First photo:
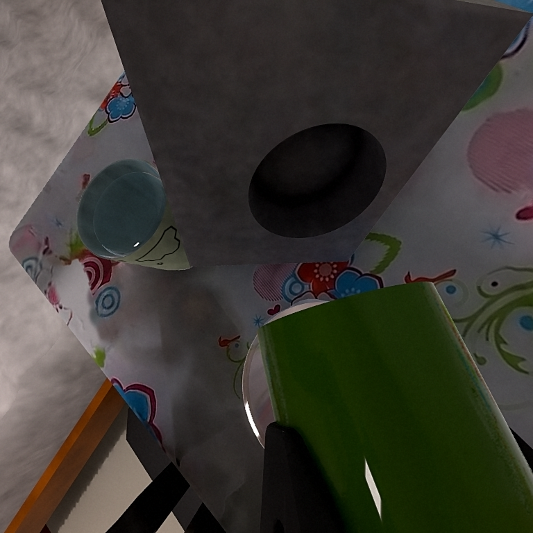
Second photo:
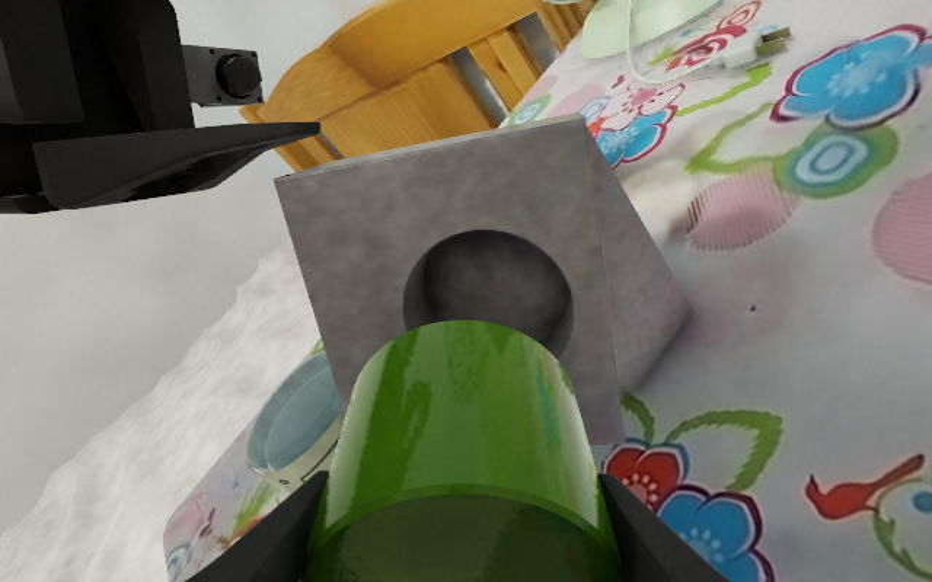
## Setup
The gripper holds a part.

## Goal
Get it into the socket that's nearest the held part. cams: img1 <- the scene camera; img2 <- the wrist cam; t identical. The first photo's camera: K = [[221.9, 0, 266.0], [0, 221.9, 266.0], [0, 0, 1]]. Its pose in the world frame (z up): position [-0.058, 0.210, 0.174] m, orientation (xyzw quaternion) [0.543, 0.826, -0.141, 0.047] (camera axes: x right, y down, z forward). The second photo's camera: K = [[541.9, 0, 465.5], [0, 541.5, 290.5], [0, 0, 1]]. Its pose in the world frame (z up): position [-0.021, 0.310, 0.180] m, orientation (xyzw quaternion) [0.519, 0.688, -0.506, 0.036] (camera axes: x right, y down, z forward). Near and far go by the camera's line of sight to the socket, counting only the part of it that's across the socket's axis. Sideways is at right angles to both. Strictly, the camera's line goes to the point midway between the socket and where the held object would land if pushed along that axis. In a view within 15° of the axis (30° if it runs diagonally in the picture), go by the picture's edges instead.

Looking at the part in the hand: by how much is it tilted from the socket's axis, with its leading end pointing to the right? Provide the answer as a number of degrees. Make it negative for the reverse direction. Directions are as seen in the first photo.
-3
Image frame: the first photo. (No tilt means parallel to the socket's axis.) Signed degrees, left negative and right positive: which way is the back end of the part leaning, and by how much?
+3°
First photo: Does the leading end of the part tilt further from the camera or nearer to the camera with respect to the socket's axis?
Nearer
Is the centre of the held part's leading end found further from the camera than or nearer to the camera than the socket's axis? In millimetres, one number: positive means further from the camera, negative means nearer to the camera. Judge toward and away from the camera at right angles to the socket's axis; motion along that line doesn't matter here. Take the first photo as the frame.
5.9
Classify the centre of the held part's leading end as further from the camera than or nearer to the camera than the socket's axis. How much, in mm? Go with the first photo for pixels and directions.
5.9 mm further
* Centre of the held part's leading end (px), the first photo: x=337, y=313
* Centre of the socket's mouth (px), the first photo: x=315, y=195
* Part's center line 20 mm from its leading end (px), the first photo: x=362, y=383
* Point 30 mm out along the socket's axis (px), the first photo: x=335, y=258
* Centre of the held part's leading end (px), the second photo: x=463, y=417
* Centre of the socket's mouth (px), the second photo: x=486, y=314
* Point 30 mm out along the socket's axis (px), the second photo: x=471, y=358
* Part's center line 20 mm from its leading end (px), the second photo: x=463, y=484
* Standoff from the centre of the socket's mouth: 45.7 mm
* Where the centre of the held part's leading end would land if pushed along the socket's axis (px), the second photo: x=487, y=336
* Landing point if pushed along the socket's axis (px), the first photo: x=307, y=209
